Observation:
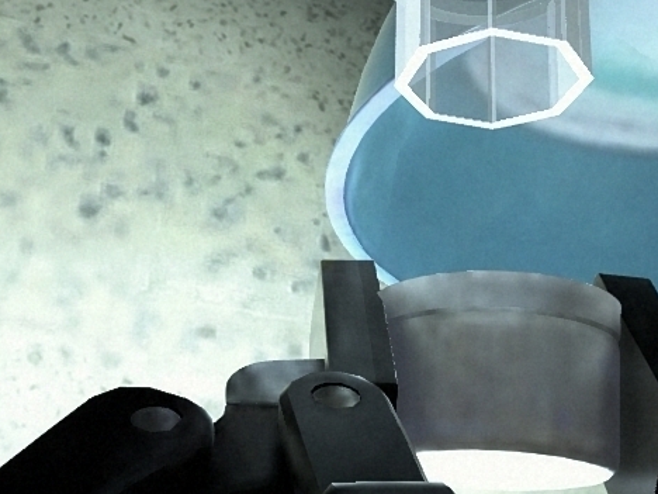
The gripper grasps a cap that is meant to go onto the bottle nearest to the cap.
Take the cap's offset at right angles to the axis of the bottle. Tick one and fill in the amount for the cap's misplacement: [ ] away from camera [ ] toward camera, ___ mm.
Away from camera, 2.2 mm
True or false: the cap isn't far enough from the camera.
False
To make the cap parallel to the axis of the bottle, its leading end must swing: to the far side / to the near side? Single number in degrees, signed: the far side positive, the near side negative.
+7
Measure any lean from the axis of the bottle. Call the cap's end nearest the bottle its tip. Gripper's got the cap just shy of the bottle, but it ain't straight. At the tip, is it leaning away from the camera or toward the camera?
Toward
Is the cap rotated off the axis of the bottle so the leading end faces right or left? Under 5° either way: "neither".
neither
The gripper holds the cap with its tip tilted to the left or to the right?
The tip is tilted to the right.
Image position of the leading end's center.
(493,302)
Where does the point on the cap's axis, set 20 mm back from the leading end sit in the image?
(491,457)
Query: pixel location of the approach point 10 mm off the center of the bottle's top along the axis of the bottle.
(493,146)
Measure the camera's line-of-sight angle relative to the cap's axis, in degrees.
75°
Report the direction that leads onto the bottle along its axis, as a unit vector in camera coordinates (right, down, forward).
[0.06, -0.92, 0.39]
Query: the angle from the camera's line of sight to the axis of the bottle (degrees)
59°
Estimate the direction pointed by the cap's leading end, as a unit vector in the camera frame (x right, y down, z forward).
[0.07, -0.96, 0.28]
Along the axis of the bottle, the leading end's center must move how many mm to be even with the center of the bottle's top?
31.7 mm
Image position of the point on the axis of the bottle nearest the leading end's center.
(496,296)
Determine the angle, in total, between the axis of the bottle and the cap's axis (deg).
7°
